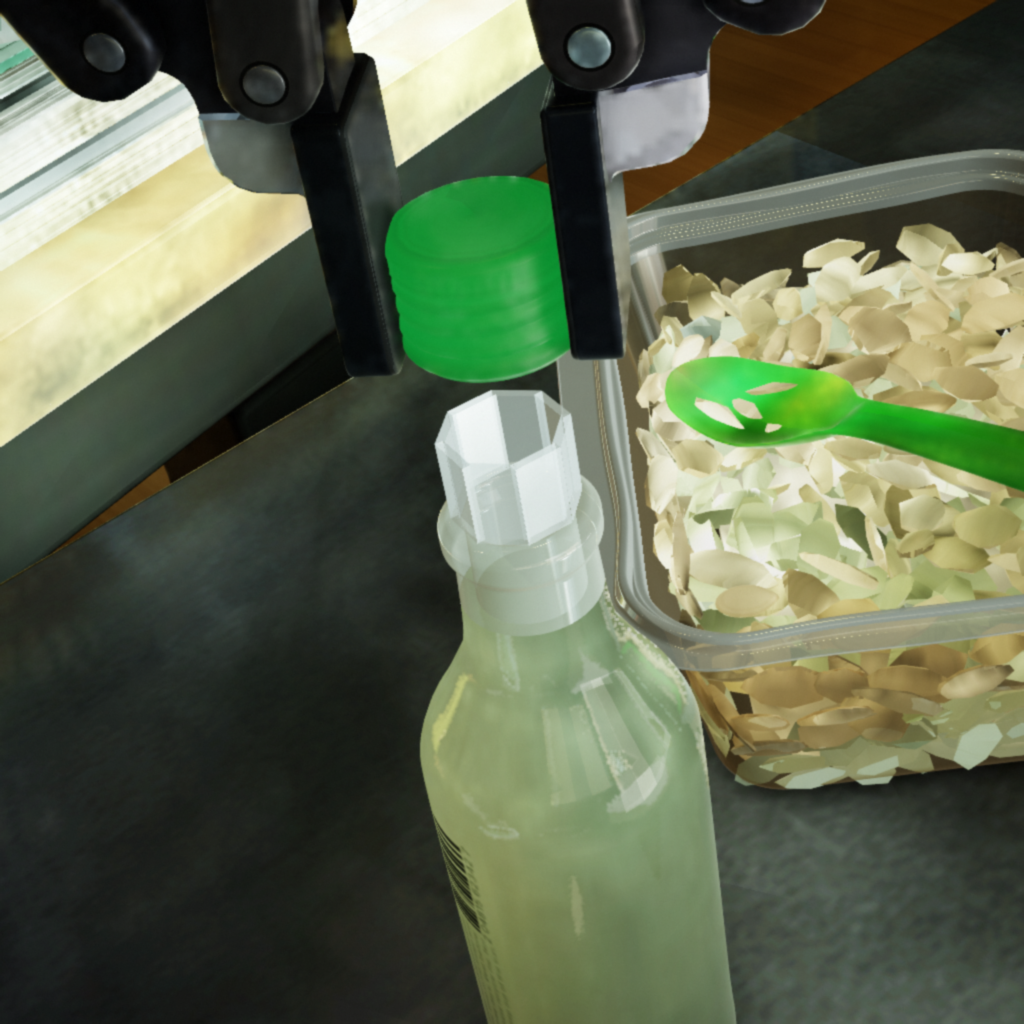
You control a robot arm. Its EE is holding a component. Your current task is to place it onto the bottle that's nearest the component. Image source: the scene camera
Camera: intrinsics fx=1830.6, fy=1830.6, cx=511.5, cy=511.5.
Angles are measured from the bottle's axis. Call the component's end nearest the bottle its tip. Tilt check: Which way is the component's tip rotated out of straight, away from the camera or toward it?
The tip is rotated 3° toward the camera.
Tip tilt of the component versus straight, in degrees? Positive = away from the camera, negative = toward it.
-3°
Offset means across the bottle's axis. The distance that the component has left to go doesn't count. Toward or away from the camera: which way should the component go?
Away from the camera
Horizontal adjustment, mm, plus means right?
-1.6 mm
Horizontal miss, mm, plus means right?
1.6 mm
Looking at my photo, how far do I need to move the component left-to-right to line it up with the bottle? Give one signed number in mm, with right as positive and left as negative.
-1.6 mm
